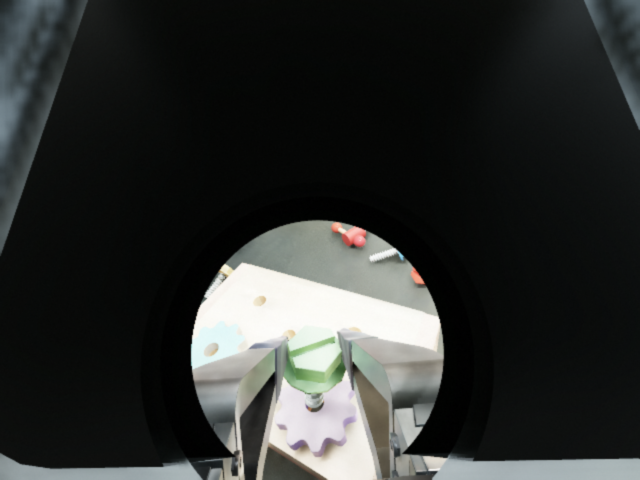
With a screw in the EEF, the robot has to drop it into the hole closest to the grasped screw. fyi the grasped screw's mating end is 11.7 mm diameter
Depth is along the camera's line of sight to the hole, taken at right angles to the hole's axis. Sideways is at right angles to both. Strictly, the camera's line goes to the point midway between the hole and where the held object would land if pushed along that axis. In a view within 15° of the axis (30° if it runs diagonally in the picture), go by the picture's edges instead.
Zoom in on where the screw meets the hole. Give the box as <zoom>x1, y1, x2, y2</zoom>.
<zoom>250, 330, 350, 430</zoom>
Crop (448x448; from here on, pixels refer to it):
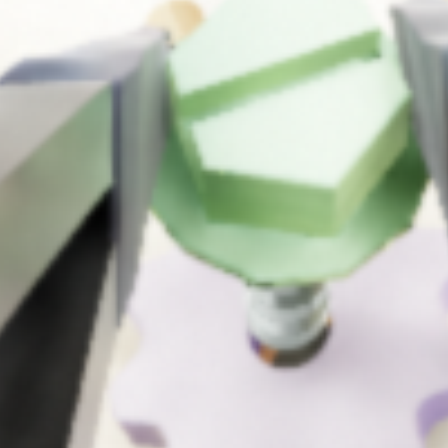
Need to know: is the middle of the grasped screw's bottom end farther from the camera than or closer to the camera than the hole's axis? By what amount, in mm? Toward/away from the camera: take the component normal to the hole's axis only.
0 mm
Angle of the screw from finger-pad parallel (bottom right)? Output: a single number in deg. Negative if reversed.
-2
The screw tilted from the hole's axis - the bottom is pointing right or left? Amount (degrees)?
left, 10 deg
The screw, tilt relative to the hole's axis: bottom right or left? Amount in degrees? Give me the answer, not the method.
left, 10 deg
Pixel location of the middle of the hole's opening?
(288, 322)
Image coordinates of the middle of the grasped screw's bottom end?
(283, 310)
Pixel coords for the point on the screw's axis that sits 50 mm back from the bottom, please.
(283, 113)
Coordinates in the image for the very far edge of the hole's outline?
(271, 283)
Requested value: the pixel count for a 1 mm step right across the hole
7.4
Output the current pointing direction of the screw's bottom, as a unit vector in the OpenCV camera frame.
[-0.01, 0.79, 0.61]
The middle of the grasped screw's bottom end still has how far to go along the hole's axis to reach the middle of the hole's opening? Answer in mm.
4 mm
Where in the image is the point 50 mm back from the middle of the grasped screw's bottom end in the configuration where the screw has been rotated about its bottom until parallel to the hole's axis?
(197, 118)
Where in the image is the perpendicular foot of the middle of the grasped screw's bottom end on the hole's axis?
(283, 310)
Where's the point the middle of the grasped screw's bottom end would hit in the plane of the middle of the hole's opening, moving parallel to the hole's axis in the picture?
(288, 322)
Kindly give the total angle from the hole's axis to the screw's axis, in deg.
11 deg
